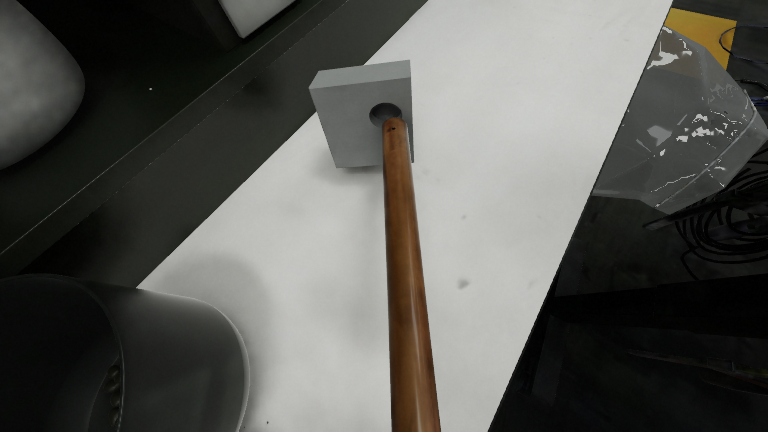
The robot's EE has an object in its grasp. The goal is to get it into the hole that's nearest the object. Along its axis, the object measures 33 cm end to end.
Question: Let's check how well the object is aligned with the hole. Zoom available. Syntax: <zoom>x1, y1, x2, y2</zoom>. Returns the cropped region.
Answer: <zoom>330, 60, 440, 170</zoom>
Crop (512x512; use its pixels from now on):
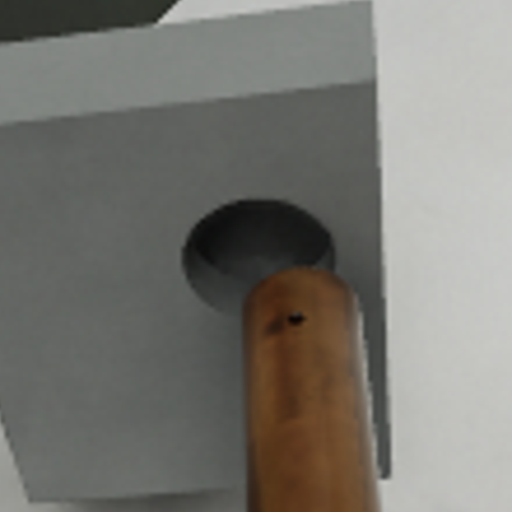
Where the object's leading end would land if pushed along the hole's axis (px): (299, 294)
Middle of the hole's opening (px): (258, 261)
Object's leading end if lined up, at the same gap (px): (258, 270)
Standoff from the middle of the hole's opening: 2.3 mm
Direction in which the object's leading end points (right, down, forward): [-0.01, -0.76, 0.65]
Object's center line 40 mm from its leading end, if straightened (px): (292, 479)
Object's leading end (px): (299, 303)
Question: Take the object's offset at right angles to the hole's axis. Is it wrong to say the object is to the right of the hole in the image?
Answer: No
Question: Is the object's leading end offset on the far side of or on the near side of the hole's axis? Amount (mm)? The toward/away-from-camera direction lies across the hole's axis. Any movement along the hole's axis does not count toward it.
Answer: Far side, 4.4 mm
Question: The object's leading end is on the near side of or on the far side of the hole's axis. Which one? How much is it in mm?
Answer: Far side, 4.4 mm
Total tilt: 3°
